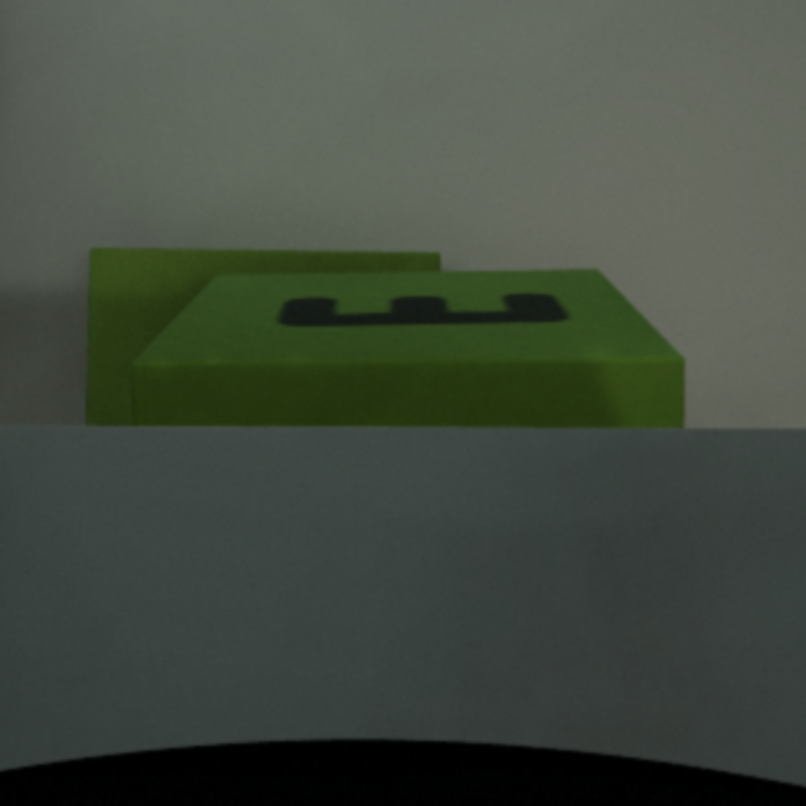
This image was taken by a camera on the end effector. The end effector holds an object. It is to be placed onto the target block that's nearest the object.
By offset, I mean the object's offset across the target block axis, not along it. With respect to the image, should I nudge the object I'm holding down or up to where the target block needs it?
up

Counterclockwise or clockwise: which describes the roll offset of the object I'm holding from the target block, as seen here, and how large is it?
Counterclockwise, 2°.

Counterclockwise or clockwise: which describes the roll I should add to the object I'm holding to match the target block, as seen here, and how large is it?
Clockwise, 2°.

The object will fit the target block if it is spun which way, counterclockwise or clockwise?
clockwise

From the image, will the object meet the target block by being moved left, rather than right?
Yes

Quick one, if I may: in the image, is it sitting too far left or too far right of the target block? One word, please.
right

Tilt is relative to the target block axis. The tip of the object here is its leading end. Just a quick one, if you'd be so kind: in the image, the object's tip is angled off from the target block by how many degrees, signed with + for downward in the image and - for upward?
-9°

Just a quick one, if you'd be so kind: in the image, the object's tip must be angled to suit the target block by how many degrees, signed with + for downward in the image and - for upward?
+9°
